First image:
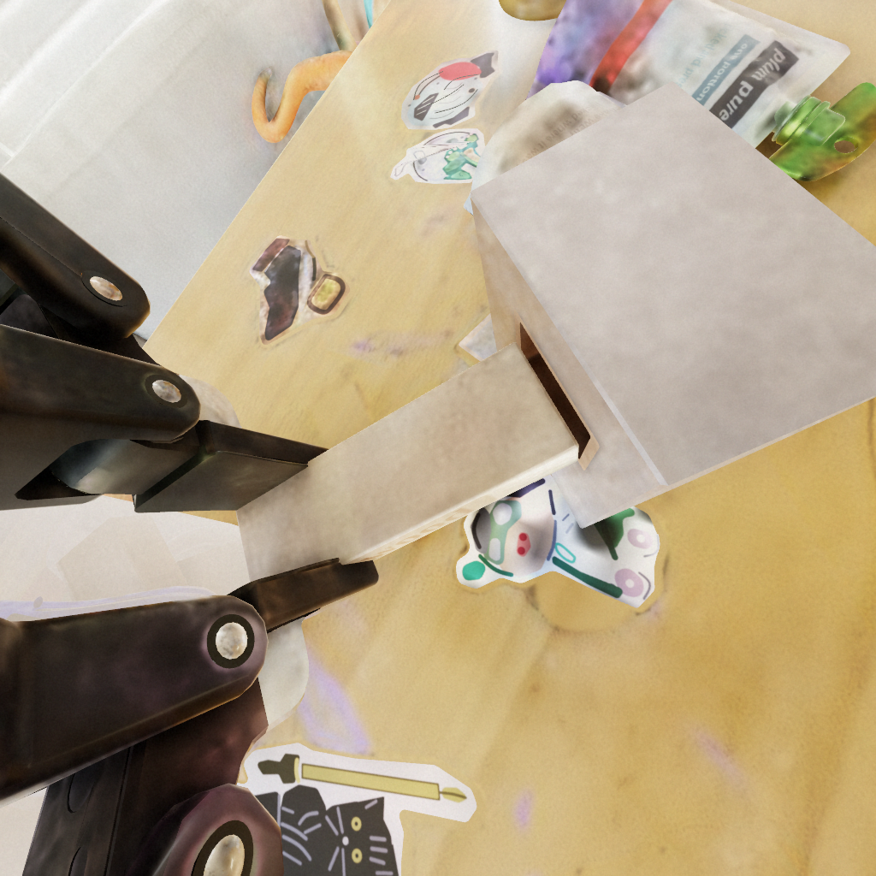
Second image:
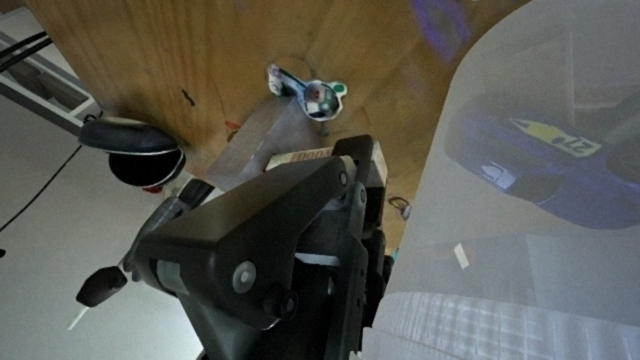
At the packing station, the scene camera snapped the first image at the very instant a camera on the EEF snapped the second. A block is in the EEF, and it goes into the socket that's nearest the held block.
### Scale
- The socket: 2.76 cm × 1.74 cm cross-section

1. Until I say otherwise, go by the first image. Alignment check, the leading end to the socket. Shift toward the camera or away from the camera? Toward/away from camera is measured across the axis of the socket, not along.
away

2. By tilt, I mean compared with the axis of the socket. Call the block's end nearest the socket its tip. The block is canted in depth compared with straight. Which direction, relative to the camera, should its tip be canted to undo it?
Away from the camera

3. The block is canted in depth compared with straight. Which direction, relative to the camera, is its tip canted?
Toward the camera

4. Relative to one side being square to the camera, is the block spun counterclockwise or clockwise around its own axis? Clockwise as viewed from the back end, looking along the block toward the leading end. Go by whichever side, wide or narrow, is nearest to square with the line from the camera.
counterclockwise

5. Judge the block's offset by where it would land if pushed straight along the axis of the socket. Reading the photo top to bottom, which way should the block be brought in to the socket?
Toward the top

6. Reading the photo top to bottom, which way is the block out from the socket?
Toward the bottom

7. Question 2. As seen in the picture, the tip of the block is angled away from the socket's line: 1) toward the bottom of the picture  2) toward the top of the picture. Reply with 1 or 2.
2
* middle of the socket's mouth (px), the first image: (550, 393)
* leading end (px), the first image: (548, 401)
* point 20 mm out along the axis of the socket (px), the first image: (464, 434)
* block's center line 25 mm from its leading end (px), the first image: (443, 457)
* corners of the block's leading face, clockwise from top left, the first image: (515, 339), (580, 446), (579, 460), (524, 368)
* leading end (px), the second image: (278, 173)
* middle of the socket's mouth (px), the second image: (279, 173)
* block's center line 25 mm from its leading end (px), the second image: (306, 171)
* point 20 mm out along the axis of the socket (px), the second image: (300, 174)
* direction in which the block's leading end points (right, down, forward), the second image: [-0.87, 0.05, 0.50]
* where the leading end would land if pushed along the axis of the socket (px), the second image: (276, 173)
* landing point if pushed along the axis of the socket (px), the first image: (555, 398)

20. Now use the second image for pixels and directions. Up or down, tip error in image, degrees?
Down 5.8°

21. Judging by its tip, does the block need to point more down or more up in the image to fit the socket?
up

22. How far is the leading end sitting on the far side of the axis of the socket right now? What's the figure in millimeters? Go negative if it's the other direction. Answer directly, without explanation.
-2

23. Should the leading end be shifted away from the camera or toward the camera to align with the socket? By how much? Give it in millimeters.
2 mm away
